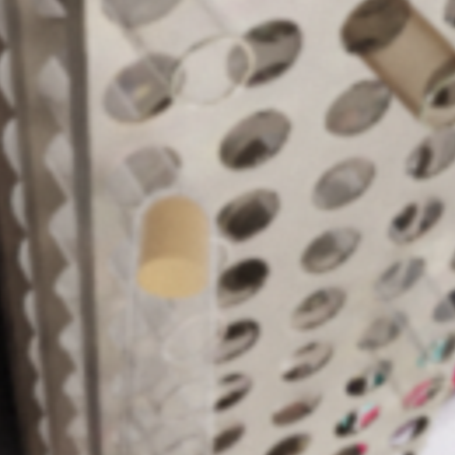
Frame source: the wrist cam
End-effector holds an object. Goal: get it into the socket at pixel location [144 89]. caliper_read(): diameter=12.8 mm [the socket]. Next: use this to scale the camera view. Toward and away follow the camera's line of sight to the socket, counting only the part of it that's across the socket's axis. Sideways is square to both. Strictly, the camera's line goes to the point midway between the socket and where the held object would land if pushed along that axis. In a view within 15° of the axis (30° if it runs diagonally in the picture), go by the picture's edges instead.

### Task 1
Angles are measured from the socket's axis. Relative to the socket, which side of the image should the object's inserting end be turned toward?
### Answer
Left
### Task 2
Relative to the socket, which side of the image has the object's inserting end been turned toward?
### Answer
Right
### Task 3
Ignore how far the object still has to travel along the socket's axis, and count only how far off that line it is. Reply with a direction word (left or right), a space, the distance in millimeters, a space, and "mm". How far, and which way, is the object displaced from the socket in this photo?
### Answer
left 4.8 mm
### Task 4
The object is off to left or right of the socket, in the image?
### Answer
Left
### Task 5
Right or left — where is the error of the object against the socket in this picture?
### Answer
Left
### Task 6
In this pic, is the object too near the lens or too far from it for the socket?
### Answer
Too far
